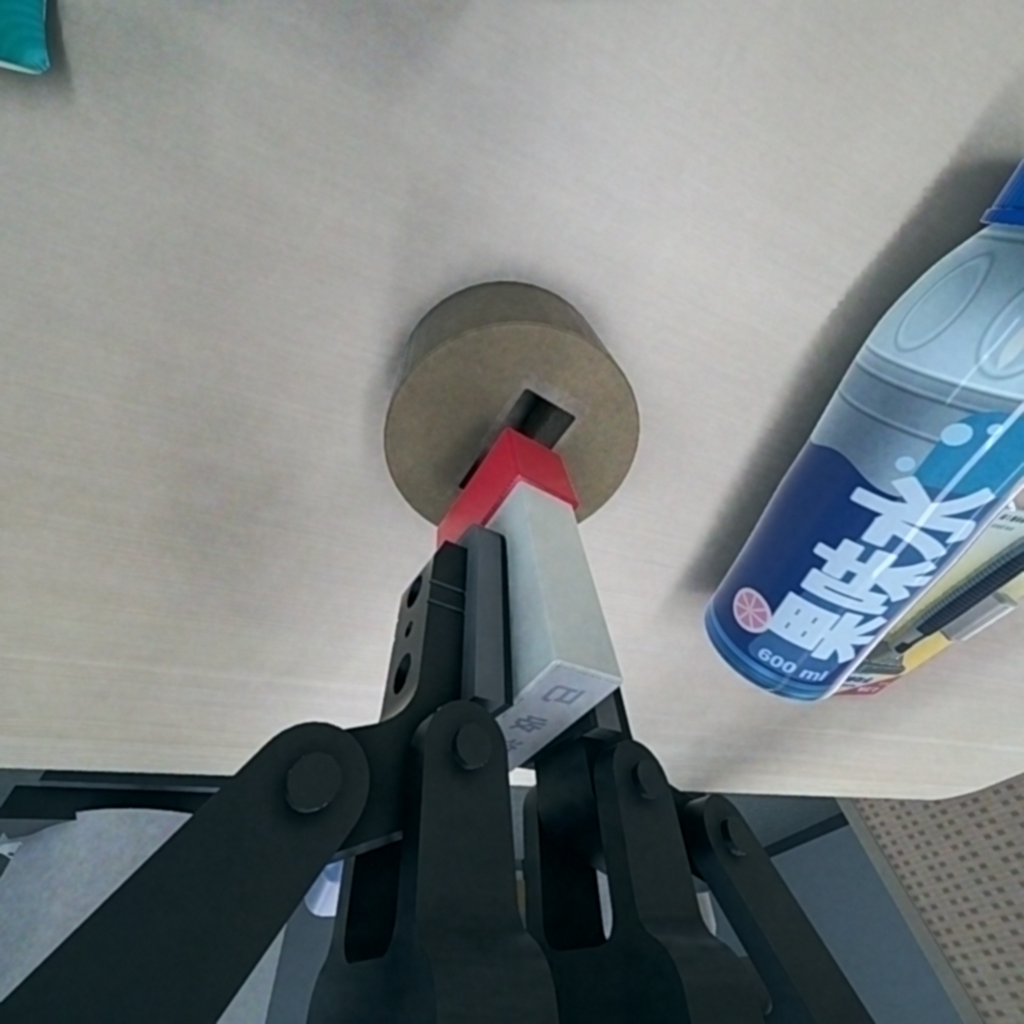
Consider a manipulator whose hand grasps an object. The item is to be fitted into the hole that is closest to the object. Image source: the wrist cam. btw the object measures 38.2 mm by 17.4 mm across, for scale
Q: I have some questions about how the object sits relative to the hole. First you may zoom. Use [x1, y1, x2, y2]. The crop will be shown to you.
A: [170, 240, 740, 810]
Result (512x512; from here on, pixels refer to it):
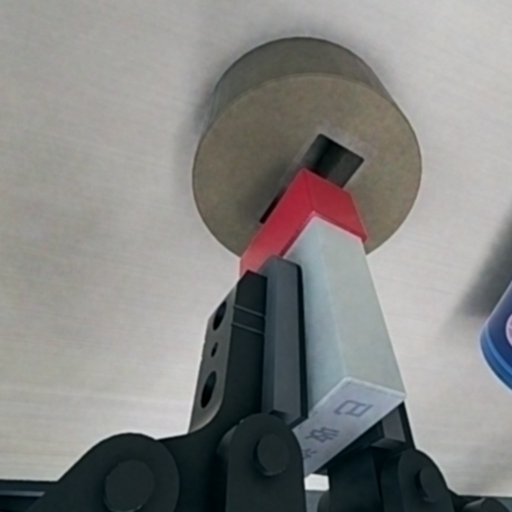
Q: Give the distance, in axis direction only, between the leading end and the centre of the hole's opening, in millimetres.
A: 17.1 mm
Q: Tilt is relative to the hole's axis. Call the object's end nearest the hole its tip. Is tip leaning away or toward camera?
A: away
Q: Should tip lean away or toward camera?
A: toward
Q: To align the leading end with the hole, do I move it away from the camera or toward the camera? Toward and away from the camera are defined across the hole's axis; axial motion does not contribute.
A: toward
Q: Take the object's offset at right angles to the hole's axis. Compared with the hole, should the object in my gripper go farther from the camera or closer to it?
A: It should go closer to the camera.
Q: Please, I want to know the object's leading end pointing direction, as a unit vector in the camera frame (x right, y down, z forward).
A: [-0.11, -0.61, 0.79]
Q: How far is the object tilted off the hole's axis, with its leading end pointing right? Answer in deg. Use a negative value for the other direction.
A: -1
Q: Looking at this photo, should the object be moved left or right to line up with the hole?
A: It should be moved right.
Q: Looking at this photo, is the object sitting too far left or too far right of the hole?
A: It's sitting too far left.
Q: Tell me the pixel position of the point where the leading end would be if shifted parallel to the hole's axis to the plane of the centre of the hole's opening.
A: (289, 198)
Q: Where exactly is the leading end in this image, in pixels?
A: (292, 228)
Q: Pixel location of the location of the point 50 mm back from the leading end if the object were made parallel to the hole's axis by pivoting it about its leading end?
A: (309, 372)
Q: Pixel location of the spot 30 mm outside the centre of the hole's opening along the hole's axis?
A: (320, 249)
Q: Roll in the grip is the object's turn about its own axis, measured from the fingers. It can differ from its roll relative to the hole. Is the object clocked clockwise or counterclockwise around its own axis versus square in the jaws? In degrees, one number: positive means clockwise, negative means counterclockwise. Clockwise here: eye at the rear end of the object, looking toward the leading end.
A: 0
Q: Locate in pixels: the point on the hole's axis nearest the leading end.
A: (315, 222)
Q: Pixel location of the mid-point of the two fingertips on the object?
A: (302, 318)
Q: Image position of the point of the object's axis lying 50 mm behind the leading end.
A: (313, 366)
